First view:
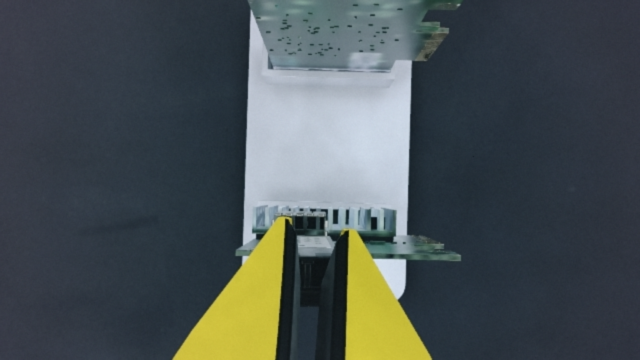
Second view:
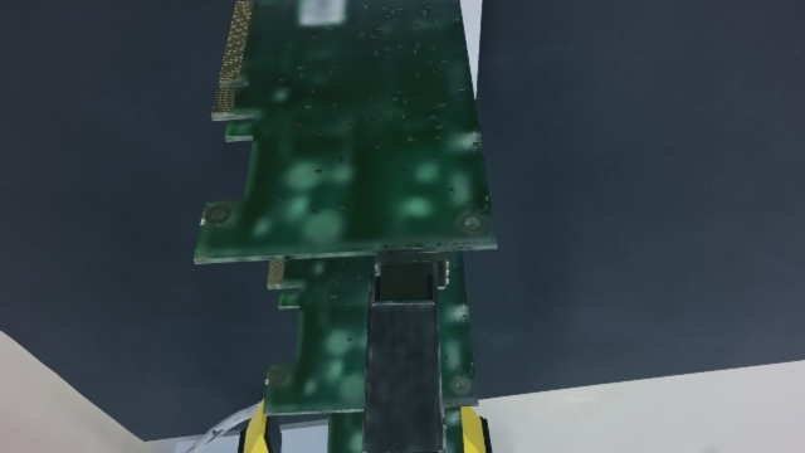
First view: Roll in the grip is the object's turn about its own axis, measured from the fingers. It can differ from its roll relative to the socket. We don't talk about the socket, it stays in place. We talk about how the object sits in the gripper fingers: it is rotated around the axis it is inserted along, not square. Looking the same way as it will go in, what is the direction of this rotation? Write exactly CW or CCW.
CCW
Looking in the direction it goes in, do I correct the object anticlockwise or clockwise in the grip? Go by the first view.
clockwise
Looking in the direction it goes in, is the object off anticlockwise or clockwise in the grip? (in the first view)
anticlockwise
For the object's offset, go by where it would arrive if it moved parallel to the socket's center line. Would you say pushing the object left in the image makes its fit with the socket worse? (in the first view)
No
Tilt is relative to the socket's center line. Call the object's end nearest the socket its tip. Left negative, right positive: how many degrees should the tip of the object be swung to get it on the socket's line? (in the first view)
2°
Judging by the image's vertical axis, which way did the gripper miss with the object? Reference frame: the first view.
Down
